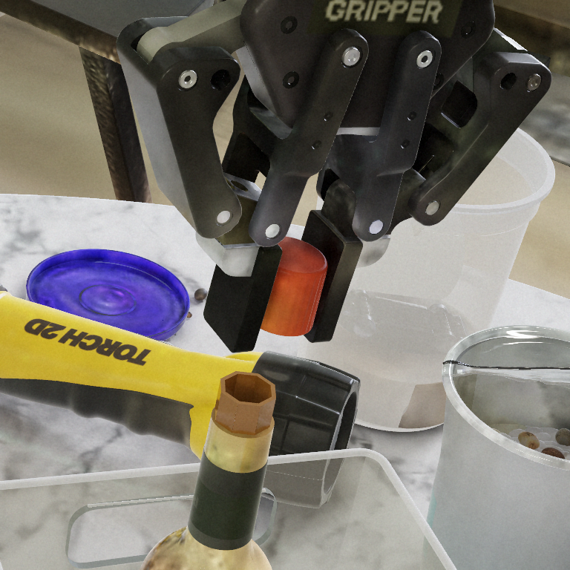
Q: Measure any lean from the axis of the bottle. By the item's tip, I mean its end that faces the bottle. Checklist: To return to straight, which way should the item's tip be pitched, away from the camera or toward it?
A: The tip should be pitched 2° away from the camera.
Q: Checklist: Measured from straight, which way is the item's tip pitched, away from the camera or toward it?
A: The tip is pitched 2° toward the camera.
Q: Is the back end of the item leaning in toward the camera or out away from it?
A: away
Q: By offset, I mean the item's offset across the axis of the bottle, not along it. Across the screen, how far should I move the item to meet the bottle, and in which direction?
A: 3.7 mm to the left
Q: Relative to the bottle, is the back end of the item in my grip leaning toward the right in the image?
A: Yes
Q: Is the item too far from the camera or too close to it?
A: Too close to the camera, by 4.8 mm.
